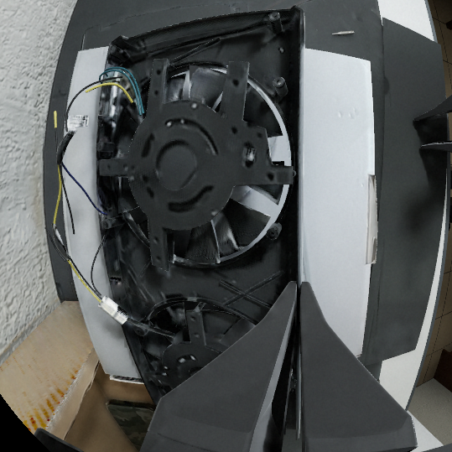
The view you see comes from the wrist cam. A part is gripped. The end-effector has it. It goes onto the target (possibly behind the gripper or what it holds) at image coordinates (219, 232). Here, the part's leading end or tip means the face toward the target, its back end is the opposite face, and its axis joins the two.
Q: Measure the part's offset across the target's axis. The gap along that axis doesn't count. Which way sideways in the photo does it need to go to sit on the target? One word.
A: right
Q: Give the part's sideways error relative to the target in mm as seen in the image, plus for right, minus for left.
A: -8.0 mm
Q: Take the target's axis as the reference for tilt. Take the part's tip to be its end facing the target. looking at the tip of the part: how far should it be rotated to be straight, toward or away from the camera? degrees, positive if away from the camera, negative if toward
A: +7°
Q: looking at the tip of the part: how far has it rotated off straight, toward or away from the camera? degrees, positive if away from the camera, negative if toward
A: -7°
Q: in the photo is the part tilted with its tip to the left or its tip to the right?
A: right
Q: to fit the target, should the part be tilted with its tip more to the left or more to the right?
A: left
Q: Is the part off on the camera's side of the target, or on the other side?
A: the other side
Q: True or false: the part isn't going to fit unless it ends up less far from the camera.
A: True
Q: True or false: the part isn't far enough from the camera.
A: False
